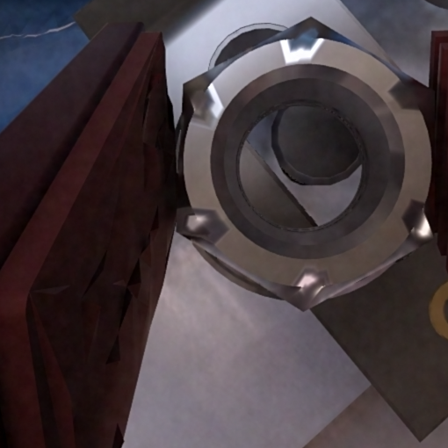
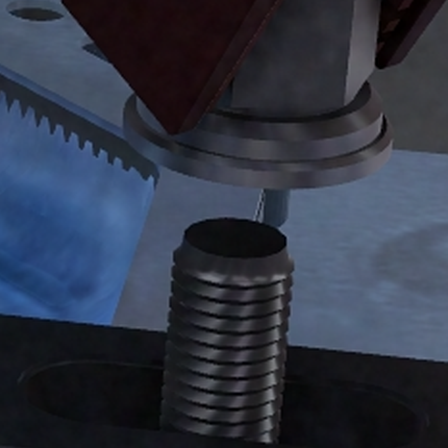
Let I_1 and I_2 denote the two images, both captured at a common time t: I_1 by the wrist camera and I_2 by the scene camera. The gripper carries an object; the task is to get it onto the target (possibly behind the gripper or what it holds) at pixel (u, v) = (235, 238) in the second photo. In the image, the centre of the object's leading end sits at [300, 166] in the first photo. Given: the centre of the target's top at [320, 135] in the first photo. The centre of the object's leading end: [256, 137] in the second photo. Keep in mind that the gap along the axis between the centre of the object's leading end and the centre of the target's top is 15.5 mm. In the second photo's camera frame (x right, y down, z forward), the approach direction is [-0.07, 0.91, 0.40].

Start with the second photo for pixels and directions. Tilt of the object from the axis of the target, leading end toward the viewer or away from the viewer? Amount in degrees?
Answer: 0 degrees

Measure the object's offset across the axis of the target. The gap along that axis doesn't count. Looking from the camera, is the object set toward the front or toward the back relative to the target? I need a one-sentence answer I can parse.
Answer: It is set toward the front.

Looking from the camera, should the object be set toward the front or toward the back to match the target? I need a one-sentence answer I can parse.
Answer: It should be set toward the back.

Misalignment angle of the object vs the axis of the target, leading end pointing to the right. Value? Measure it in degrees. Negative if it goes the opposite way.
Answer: -1
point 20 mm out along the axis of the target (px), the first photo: [327, 123]
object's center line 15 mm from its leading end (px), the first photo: [304, 163]
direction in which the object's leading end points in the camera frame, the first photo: [-0.01, 0.12, 0.99]
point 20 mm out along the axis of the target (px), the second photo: [248, 83]
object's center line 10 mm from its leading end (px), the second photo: [264, 58]
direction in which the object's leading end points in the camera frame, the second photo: [-0.08, 0.91, 0.40]
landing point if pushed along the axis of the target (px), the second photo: [246, 257]
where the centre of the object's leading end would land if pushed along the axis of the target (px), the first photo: [299, 169]
